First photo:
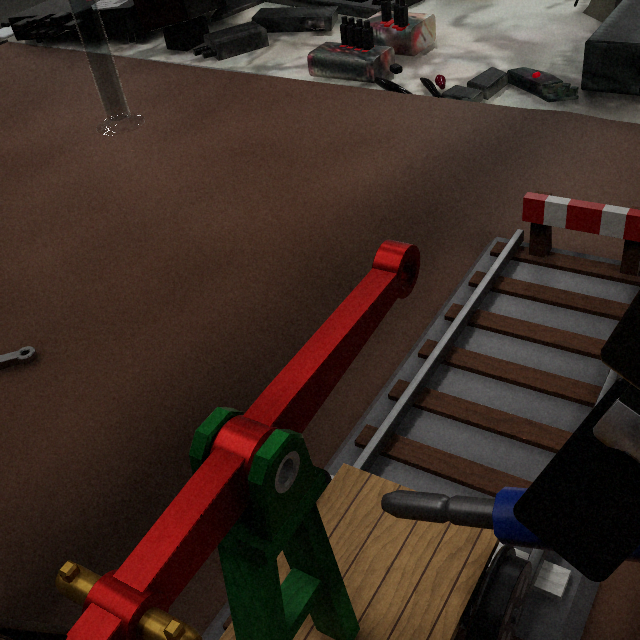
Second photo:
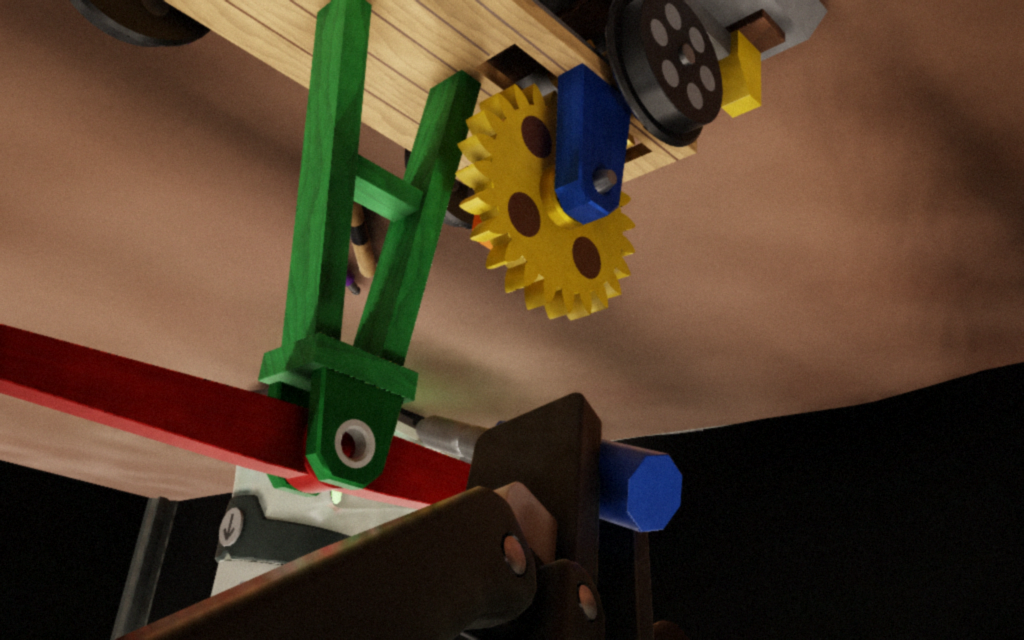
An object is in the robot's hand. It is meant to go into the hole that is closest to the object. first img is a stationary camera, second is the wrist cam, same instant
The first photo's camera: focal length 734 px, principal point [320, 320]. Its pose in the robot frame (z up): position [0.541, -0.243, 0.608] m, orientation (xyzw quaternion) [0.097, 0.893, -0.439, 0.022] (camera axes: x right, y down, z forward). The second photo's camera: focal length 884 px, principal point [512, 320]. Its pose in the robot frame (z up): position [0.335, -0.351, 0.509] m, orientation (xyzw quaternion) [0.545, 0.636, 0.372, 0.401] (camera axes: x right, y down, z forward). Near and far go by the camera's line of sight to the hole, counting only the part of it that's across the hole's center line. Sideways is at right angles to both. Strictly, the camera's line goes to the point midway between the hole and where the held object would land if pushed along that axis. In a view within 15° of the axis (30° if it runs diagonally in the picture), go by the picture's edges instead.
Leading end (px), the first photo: [385, 502]
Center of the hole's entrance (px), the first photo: [287, 472]
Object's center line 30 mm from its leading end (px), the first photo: [496, 514]
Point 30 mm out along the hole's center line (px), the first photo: [384, 511]
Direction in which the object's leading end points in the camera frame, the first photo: [-0.81, 0.05, 0.59]
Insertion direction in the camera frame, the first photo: [-0.85, -0.24, 0.47]
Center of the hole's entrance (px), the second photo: [355, 443]
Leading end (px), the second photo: [424, 428]
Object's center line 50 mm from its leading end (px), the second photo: [568, 468]
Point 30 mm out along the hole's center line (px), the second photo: [433, 426]
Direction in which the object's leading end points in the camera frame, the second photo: [-0.59, -0.04, 0.81]
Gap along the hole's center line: 29.3 mm
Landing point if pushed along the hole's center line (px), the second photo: [347, 445]
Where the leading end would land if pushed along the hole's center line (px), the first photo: [290, 464]
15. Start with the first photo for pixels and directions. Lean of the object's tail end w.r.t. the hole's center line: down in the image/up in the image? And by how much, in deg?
Up, 13°
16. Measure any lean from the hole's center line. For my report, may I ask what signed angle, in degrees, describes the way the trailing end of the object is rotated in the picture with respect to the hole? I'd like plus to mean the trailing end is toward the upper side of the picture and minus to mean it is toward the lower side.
+13°
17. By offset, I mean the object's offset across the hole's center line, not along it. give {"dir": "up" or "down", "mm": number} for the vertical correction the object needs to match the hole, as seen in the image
{"dir": "down", "mm": 2.3}
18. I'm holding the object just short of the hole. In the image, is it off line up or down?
up
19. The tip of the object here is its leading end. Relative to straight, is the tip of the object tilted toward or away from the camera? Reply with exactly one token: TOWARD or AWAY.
AWAY
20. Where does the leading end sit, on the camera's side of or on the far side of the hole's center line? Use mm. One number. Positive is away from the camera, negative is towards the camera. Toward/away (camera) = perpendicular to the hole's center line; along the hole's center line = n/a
+0.2
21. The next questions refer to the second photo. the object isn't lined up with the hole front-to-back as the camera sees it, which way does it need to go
back, away from the camera
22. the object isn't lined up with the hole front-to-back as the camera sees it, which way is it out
forward, toward the camera
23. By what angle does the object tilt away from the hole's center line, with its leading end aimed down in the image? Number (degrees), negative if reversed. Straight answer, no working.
-14
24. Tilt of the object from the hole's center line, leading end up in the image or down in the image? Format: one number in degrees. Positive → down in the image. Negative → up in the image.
-14
